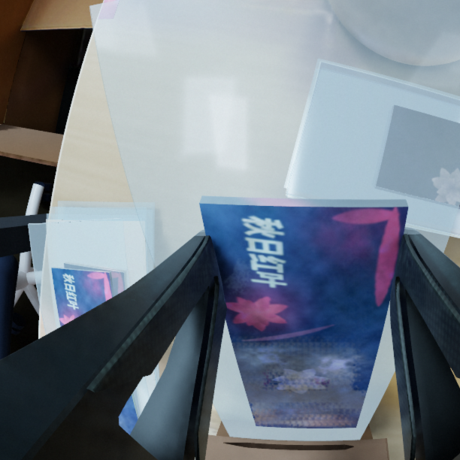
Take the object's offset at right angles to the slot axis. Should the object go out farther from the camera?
No

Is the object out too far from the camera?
Yes

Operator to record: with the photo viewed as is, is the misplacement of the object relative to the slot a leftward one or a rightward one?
Rightward

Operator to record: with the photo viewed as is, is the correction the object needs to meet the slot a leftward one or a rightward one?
Leftward

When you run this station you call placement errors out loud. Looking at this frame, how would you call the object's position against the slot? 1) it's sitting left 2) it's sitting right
2
